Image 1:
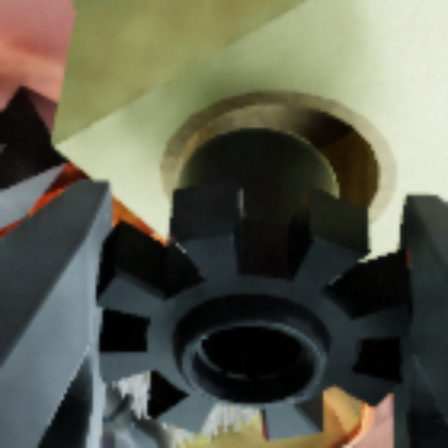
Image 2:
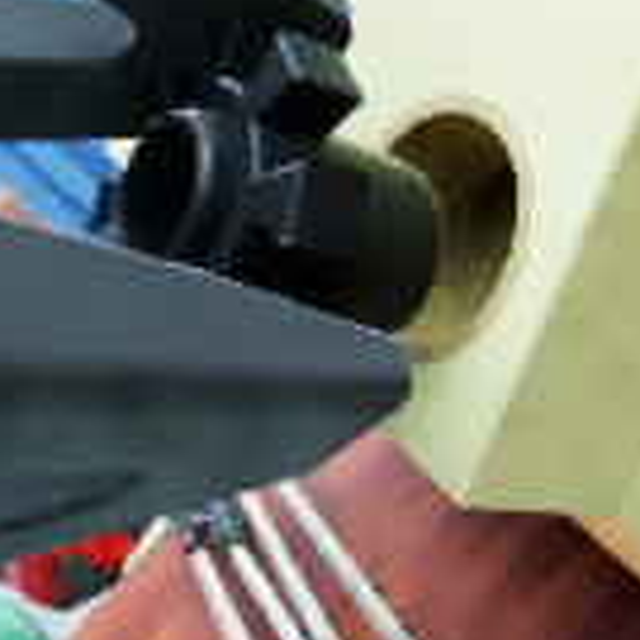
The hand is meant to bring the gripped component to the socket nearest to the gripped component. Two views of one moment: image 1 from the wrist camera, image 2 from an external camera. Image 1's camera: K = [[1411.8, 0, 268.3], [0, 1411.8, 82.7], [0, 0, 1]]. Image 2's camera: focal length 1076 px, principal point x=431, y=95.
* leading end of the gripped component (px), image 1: x=257, y=179
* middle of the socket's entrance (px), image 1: x=278, y=177
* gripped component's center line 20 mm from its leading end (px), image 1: x=250, y=366
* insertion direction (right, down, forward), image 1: [0.02, -0.67, 0.74]
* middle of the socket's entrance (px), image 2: x=429, y=224
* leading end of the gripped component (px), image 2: x=387, y=254
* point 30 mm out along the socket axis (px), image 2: x=67, y=116
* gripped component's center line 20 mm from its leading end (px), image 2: x=153, y=194
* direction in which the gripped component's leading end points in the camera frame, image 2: [0.72, 0.28, 0.63]
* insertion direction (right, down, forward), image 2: [0.71, 0.29, 0.64]
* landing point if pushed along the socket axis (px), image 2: x=412, y=260
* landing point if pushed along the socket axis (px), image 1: x=257, y=157

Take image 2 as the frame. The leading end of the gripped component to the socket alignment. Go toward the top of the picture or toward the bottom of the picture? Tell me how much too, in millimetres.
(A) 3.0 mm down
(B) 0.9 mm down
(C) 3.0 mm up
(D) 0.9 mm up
C

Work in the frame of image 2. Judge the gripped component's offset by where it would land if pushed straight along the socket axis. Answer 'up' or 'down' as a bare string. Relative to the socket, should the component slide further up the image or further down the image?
up

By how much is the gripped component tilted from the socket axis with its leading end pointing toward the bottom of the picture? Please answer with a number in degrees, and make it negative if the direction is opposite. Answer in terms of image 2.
-0.3

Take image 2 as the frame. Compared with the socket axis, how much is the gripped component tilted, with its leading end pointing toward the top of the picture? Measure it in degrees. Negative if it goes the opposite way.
+0.3

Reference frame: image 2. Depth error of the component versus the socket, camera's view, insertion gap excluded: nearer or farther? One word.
farther

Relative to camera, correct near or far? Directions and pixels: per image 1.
Far

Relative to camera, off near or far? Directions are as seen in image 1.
Near
